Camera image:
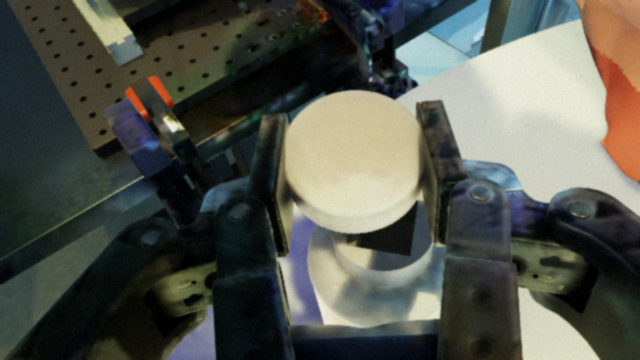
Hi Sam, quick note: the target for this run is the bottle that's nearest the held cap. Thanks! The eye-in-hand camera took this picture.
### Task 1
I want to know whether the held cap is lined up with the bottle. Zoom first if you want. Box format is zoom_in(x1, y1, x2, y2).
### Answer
zoom_in(250, 90, 520, 360)
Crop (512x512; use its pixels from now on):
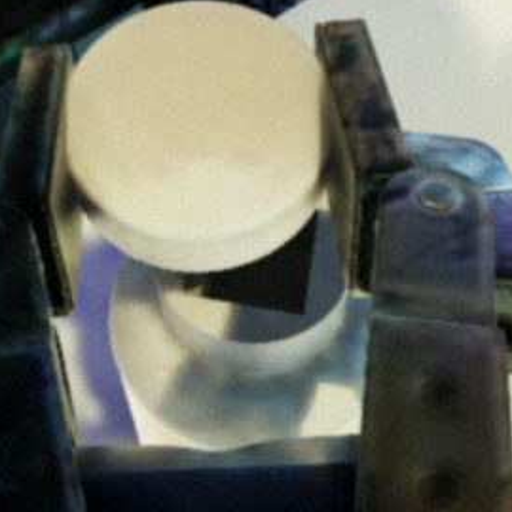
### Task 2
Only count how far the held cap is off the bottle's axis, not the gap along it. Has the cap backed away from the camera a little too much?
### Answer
Yes
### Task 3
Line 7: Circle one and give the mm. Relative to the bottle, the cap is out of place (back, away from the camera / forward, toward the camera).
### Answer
Back, away from the camera, 2.6 mm
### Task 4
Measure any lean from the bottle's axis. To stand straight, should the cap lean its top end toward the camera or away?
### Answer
away
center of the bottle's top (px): [251, 250]
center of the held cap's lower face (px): [198, 151]
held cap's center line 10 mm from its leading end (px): [195, 118]
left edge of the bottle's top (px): [152, 252]
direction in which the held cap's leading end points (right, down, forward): [0.09, 0.45, 0.89]
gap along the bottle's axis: 27.5 mm
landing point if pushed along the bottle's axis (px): [203, 238]
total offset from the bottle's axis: 8.8 mm
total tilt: 7°
